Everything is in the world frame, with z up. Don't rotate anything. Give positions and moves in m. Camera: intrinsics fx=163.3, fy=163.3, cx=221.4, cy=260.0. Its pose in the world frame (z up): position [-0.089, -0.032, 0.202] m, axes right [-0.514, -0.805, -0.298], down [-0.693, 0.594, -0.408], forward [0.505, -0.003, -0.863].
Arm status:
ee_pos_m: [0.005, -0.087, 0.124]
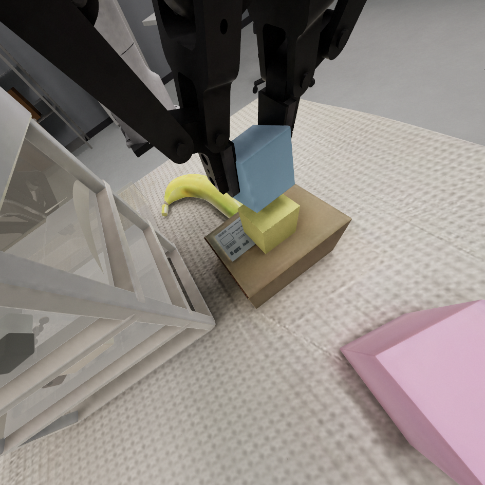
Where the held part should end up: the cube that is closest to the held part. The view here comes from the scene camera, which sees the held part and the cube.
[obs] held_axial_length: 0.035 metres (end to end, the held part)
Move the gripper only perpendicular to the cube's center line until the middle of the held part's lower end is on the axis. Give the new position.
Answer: [0.000, -0.087, 0.124]
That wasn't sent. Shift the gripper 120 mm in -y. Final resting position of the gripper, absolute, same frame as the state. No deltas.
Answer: [0.005, -0.207, 0.124]
